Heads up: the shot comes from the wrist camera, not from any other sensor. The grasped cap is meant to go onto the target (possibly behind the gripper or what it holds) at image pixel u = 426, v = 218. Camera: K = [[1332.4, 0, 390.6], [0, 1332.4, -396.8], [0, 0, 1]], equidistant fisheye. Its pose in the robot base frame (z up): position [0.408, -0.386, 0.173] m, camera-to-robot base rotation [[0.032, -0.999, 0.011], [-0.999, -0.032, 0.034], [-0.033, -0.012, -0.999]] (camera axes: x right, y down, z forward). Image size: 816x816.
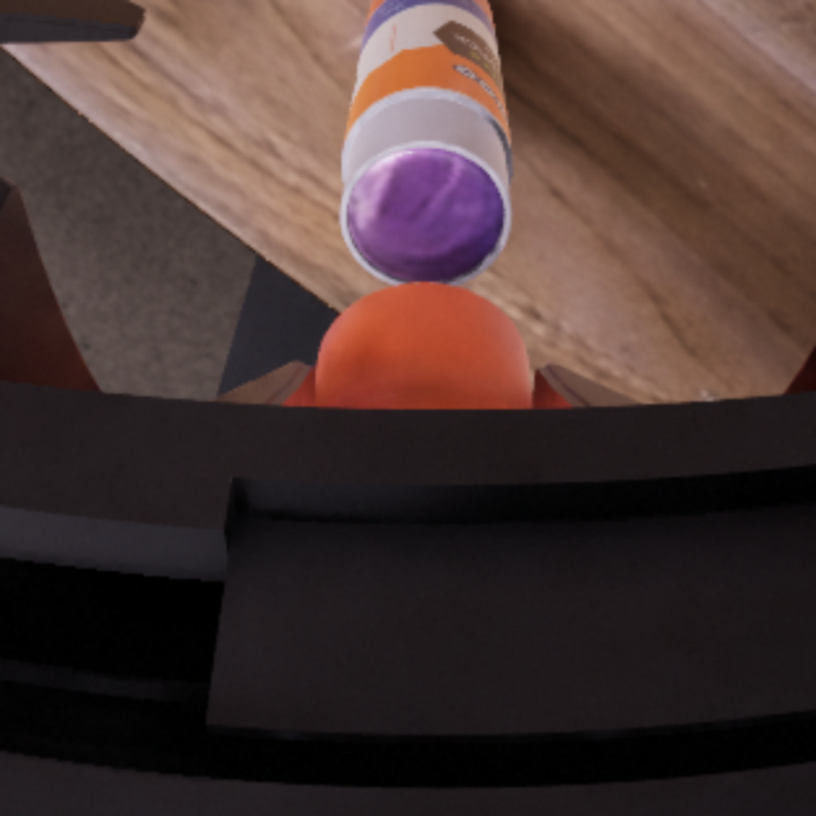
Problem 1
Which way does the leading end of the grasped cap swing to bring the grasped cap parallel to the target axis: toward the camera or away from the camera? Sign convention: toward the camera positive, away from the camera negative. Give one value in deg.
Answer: 1.3

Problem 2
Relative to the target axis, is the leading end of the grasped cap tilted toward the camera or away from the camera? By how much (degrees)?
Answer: Away, 1.3 degrees

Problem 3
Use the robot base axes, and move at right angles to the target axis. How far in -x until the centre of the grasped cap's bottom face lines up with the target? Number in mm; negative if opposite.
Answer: -11.0

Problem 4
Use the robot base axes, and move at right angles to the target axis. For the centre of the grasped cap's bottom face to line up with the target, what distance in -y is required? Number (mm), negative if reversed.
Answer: -0.3

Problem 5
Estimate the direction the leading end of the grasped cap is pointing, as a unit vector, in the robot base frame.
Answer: [-0.02, 0.01, -1.00]

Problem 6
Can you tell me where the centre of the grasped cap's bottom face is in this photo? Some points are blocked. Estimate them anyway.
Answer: [422, 370]

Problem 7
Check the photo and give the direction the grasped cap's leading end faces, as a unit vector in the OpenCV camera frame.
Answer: [0.02, 0.03, 1.00]

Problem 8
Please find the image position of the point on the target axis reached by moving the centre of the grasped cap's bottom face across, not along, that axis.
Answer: [424, 299]

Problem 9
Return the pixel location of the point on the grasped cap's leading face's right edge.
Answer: [528, 370]

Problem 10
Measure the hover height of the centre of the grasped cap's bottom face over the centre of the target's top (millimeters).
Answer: 24.3 mm

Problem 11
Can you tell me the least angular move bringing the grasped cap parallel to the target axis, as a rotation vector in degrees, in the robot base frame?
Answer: [-1, -1, 0]

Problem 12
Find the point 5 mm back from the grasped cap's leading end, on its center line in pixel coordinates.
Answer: [422, 390]

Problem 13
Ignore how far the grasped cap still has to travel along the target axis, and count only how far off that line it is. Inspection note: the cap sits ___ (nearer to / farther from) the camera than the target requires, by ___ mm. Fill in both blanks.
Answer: Farther from, 11.0 mm

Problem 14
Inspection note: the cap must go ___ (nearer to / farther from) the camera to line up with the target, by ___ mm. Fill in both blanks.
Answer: Nearer to, 11.0 mm

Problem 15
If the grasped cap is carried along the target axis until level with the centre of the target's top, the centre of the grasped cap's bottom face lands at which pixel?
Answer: [424, 284]

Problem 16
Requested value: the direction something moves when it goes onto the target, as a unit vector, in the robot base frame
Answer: [0.00, 0.00, -1.00]
